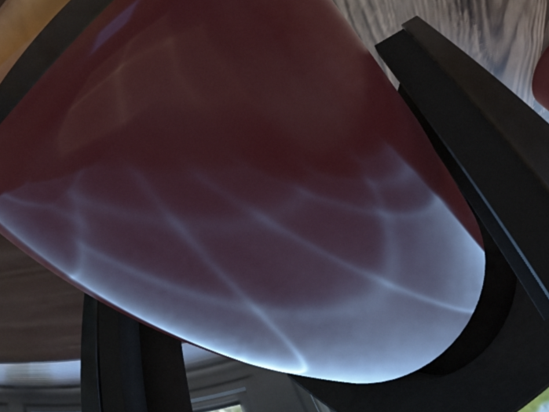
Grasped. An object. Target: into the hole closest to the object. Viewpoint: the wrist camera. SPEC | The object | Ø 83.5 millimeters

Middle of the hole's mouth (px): [412, 279]
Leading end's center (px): [361, 265]
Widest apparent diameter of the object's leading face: 233 px
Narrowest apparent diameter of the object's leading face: 209 px
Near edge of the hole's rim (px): [512, 302]
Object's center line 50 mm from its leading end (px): [286, 211]
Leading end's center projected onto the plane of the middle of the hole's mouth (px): [404, 278]
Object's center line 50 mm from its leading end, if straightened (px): [249, 222]
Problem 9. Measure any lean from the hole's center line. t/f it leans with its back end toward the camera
true
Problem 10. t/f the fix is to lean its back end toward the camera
false
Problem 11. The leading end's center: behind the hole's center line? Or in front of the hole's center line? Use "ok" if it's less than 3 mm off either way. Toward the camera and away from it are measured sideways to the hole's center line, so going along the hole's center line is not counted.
Behind
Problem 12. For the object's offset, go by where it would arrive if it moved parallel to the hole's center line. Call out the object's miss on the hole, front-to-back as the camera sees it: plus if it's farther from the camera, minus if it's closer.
+3.7 mm
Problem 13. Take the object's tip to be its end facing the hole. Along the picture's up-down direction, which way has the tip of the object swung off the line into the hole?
Downward
